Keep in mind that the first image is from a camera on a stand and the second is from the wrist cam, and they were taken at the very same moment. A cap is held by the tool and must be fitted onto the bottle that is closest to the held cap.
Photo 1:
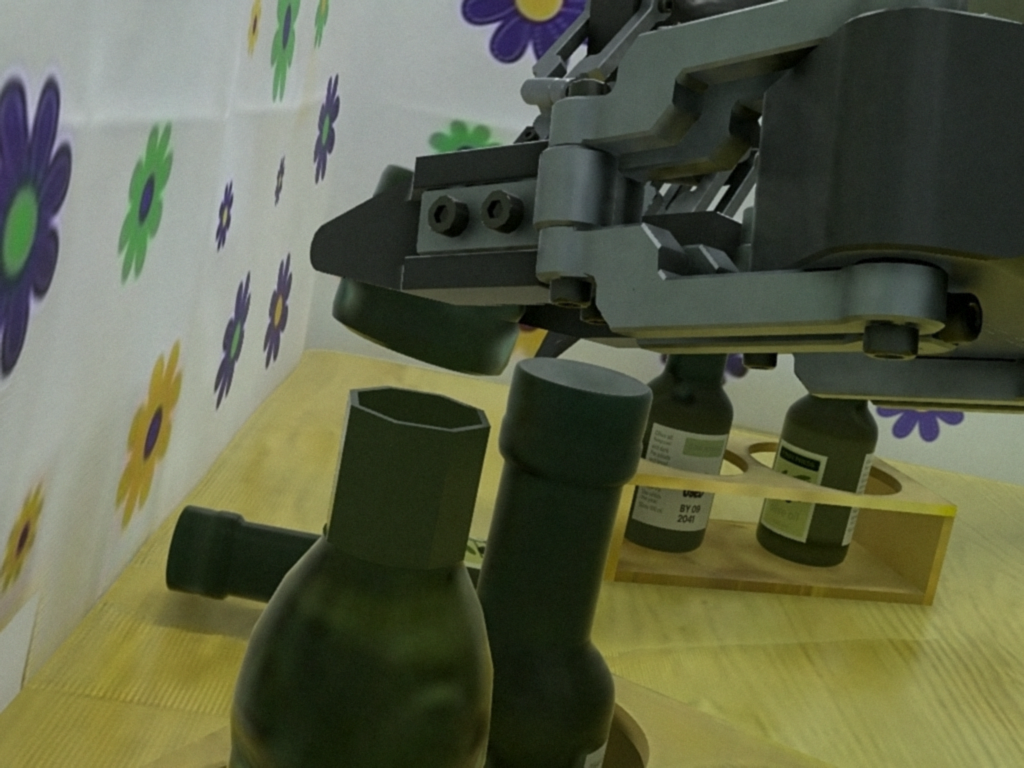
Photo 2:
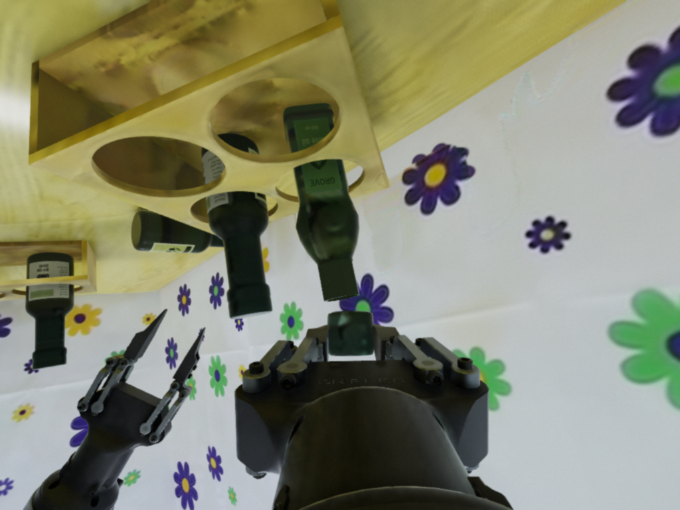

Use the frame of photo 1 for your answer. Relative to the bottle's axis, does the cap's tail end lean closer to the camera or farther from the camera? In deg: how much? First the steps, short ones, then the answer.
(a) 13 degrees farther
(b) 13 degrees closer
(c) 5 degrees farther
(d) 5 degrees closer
If it were straight, the cap would be seen about 78° from end-on
It's seen about 83° from end-on
Its tail end leans 83 - 78 = 5° farther from the camera, so its leading end points closer to the camera
So: c
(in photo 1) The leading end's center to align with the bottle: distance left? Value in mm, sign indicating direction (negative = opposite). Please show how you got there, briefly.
Leading end at (415, 349), bottle at (419, 407)
Gap along the axis ≈ 10.8 mm
Pushed straight on, it lands at (404, 408)
Its miss has a component of 14.4 px left
Scale that way ≈ 5.72 px/mm
Offset = 14.4 / 5.72 = 2.5 mm
So: -2.5
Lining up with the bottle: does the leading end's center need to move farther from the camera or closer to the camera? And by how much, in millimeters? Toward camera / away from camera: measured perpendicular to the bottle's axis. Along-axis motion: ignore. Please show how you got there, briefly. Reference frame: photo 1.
Photo 1: leading end at (415, 349), bottle at (419, 407)
Photo 2: leading end at (350, 312), bottle at (342, 298)
Let g be the gap along the axis, d the offset away from photo 1's camera, and s the offset to the right in photo 1
s ≈ -2.5 mm
In photo 1 it looks 9.8 mm out along the axis: 0.97 g + 0.25 d = 9.8
In photo 2 it looks 3.6 mm across the axis (right is positive): -0.72 d - 0.69 s = 3.6
Solving: g = 10.8 mm, d = -2.6 mm
So: 2.6 mm farther
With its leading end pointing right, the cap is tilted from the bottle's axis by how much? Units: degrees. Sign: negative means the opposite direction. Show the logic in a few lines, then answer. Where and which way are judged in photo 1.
Leading end at (415, 349)
10 mm back along its center line: (434, 294)
If it were straight, that would be at (425, 292)
The difference has a component of 9.1 px right
At about 5.86 px/mm, that's 9.1 / 5.86 = 1.6 mm
Its tail end leans asin(1.6 / 10) = 9° that way, so its leading end points left
So: -9
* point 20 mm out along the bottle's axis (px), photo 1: (439, 297)
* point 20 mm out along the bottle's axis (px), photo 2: (347, 326)
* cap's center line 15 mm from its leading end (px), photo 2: (350, 334)
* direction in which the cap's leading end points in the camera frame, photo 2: [-0.02, -0.96, 0.27]
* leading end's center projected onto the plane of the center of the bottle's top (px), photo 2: (347, 297)
